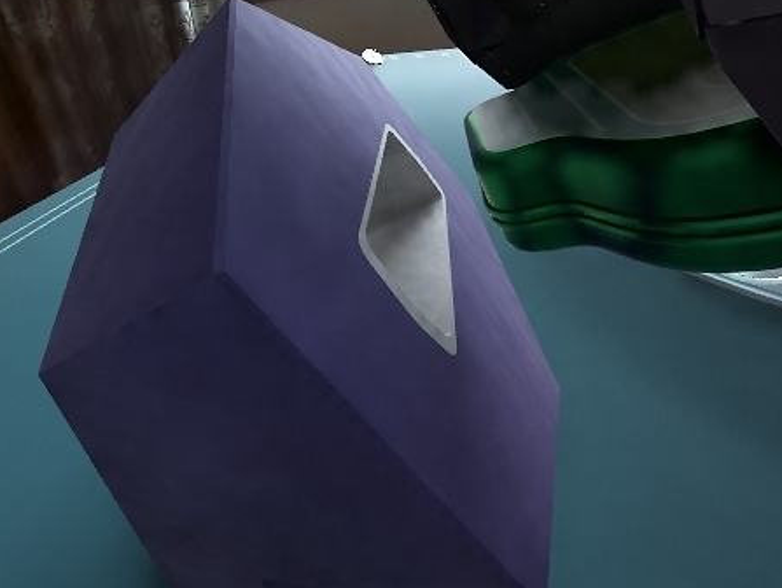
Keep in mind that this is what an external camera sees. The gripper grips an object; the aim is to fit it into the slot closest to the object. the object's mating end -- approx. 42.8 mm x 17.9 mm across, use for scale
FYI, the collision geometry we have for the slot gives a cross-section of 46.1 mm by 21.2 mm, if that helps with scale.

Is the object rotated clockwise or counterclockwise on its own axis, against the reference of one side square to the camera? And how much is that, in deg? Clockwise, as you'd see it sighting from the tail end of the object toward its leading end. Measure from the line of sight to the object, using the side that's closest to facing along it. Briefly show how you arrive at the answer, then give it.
Across its leading end, its midline runs from [459, 139] to [493, 216]
Square to the camera, that would run from [460, 134] to [495, 225]
So it's rolled about 30° counterclockwise
Final answer: Counterclockwise, 30°

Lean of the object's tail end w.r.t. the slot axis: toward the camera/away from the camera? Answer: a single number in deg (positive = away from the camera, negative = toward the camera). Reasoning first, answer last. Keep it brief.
If it were straight, the object would be seen about 80° from end-on
It's seen about 86° from end-on
Its tail end leans 86 - 80 = 6° away from the camera, so its leading end points toward the camera
Final answer: 6

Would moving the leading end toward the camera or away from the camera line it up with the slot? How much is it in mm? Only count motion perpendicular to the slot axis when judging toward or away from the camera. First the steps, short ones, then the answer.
Leading end at [477, 179], slot at [413, 211]
Gap along the axis ≈ 12.7 mm
Pushed straight in, it lands at [411, 211]
Its miss has a component of 1.6 px toward the camera
Scale that way ≈ 1.76 px/mm
Offset = 1.6 / 1.76 = 0.9 mm
Final answer: Away, 0.9 mm

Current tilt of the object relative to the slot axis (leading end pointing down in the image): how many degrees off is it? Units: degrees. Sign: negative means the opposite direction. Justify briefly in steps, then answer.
Leading end at [477, 179]
20 mm back along its center line: [627, 136]
If it were straight, that would be at [615, 111]
The difference has a component of 28.3 px down in the image
At about 7.47 px/mm, that's 28.3 / 7.47 = 3.8 mm
Its tail end leans asin(3.8 / 20) = 11° that way, so its leading end points up in the image
Final answer: -11

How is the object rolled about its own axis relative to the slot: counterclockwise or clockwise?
Counterclockwise

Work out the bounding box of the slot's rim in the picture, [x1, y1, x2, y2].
[362, 126, 452, 349]

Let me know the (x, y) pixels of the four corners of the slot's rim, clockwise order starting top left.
[389, 126], [442, 192], [452, 349], [362, 245]

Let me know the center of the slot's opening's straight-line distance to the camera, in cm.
7.9 cm

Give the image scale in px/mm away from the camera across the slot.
1.7
